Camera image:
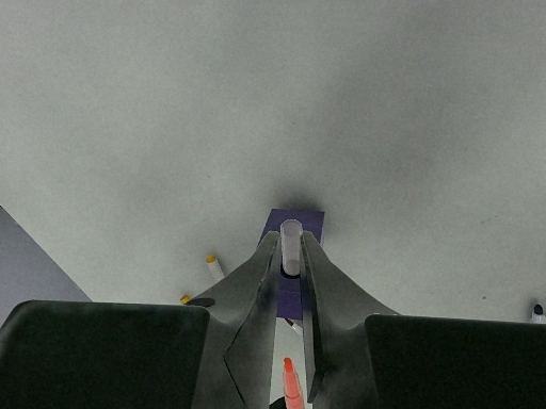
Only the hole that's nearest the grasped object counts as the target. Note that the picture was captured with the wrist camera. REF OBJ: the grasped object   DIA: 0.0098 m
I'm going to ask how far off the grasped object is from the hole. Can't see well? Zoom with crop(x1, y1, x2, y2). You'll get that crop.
crop(230, 170, 350, 290)
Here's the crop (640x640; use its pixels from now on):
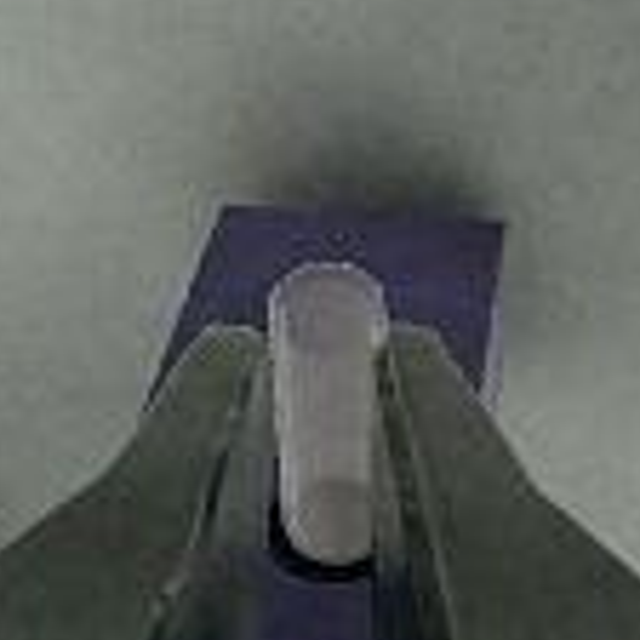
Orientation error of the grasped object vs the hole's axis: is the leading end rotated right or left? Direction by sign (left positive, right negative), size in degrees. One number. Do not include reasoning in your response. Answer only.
+0.3
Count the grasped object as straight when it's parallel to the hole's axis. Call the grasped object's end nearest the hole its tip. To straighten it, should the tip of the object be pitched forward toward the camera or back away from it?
The tip should be pitched forward toward the camera.
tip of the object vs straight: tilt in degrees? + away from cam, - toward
+19.3°
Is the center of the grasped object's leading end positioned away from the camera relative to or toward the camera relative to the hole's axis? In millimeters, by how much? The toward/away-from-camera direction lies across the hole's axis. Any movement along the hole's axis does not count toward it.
0.0 mm
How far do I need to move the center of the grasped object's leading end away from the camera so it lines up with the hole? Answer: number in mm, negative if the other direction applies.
0.0
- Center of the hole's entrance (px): x=336, y=528
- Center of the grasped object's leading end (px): x=335, y=515
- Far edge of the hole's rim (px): x=333, y=477
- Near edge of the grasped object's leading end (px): x=338, y=563
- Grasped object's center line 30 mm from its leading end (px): x=328, y=341
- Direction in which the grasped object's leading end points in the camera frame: [0.07, 0.62, 0.78]
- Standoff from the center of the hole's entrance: 1.7 mm
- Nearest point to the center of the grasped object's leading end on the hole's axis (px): x=336, y=515
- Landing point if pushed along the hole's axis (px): x=336, y=528
